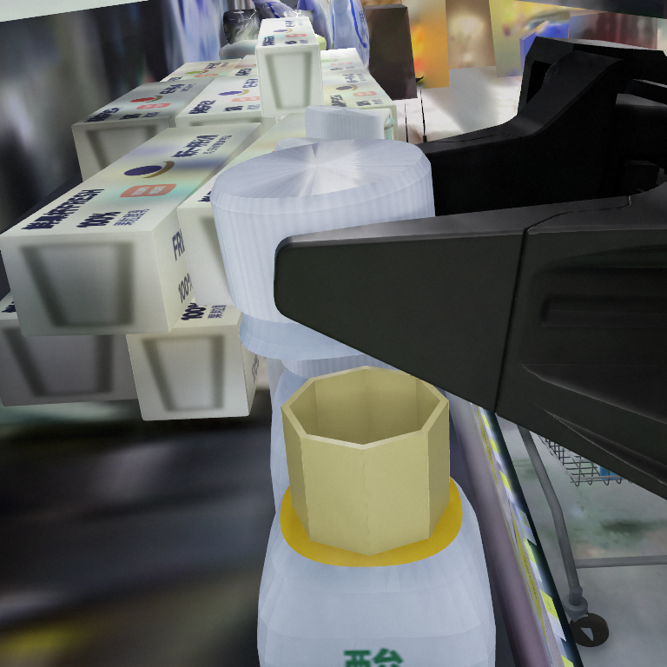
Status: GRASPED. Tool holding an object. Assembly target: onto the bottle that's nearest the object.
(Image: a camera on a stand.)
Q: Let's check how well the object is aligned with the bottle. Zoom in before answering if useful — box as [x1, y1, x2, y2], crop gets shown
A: [210, 40, 610, 440]
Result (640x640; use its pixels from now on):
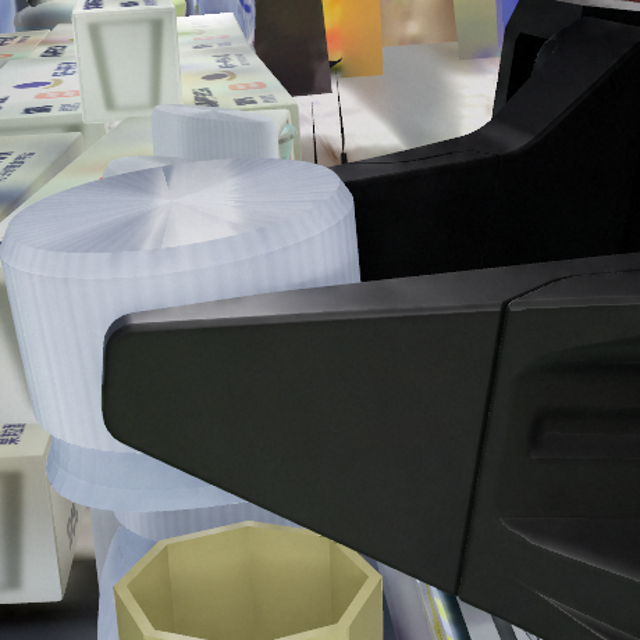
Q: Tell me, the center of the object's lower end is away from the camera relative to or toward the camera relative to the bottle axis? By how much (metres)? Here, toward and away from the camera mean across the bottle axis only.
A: Away, 0.0010 m
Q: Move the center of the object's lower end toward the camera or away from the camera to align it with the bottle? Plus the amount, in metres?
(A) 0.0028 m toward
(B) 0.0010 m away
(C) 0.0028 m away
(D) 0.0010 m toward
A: D
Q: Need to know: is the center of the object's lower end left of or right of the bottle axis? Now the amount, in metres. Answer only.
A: Left, 0.0034 m
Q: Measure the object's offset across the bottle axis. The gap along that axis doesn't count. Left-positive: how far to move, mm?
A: -3.4 mm
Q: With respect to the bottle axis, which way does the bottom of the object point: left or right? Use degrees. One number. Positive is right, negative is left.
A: 4.0
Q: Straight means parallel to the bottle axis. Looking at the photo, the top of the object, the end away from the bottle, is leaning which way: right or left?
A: left
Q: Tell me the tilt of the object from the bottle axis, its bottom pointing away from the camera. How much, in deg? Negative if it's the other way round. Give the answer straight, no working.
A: 1.4
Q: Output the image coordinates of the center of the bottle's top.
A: (246, 581)
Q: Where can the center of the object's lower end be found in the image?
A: (207, 432)
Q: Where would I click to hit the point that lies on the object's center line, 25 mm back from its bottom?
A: (174, 213)
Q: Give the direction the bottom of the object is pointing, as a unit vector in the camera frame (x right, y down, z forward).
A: [0.14, 0.89, 0.43]
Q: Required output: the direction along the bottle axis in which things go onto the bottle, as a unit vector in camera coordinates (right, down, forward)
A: [0.07, 0.91, 0.41]
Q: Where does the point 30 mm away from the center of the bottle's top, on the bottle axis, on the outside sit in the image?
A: (231, 337)
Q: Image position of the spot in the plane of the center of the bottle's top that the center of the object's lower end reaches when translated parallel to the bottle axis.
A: (217, 579)
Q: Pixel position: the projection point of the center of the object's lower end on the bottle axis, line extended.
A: (237, 434)
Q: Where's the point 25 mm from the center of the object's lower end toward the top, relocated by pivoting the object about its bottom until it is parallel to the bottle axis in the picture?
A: (191, 210)
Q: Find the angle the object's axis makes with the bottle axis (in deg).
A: 4.3°
